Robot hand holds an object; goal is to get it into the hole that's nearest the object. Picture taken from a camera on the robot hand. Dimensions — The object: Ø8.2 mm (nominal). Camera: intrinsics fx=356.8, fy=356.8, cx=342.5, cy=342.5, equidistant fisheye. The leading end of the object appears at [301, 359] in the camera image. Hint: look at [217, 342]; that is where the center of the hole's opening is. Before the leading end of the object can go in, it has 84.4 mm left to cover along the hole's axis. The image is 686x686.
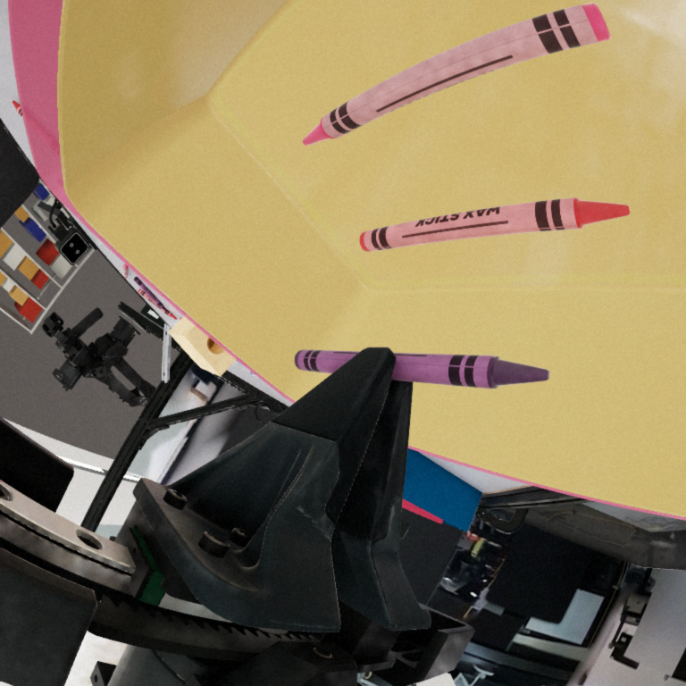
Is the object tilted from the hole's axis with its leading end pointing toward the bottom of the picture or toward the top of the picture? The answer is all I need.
down
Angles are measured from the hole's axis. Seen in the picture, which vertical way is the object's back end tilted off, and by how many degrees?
Up, 5°
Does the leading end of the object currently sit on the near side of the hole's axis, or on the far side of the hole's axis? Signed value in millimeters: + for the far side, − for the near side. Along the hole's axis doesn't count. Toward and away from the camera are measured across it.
2.0
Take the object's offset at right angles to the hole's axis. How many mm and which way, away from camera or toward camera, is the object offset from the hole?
2.0 mm away from the camera.
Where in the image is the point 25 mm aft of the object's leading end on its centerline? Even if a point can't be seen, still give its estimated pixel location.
[345, 363]
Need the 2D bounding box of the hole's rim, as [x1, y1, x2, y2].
[207, 331, 227, 354]
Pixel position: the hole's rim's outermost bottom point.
[215, 354]
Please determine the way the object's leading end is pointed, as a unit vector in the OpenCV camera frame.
[-0.68, -0.01, 0.73]
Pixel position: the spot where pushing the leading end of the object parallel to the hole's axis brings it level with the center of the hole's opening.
[220, 342]
